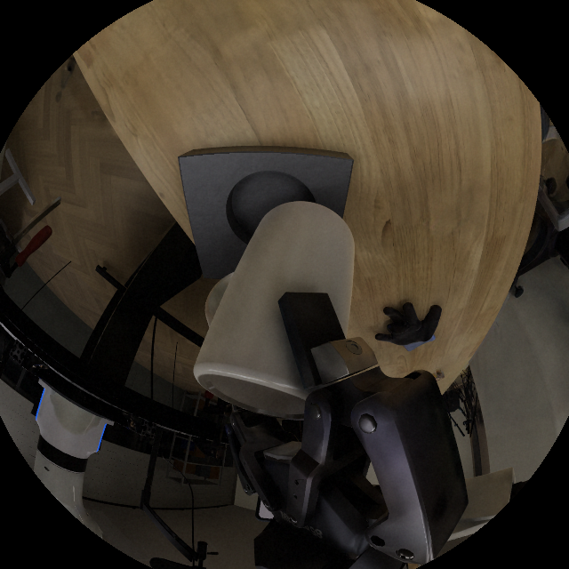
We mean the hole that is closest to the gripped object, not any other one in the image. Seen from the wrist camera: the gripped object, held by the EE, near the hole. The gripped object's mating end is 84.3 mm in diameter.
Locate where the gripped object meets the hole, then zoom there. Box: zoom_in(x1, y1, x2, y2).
zoom_in(120, 90, 470, 440)
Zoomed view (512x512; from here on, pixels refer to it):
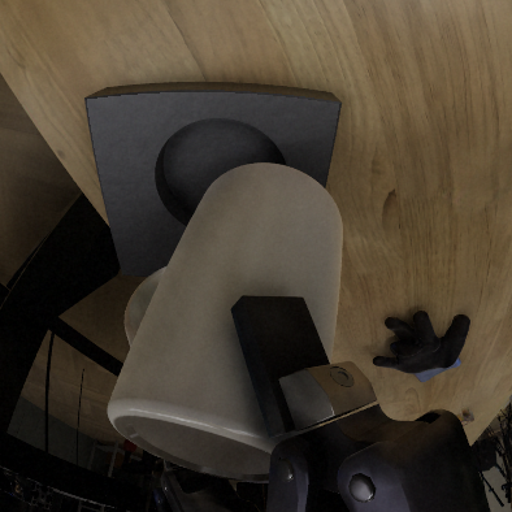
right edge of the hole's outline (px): [287, 191]
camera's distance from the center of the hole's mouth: 20.6 cm
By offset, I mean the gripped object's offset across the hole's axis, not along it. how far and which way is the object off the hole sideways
33 mm right
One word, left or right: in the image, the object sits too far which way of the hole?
right
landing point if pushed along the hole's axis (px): [269, 201]
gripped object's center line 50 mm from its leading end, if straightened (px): [268, 292]
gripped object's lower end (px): [269, 229]
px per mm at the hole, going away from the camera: 1.4
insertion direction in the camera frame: [0.07, -0.71, 0.70]
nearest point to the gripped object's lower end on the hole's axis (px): [213, 208]
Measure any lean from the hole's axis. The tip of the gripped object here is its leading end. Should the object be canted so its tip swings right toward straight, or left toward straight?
Left
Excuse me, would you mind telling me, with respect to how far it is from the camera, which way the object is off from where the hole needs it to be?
Too far from the camera
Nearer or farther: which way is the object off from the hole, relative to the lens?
Farther
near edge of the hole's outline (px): [225, 117]
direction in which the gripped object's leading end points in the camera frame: [0.22, -0.68, 0.70]
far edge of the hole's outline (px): [216, 236]
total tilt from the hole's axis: 9°
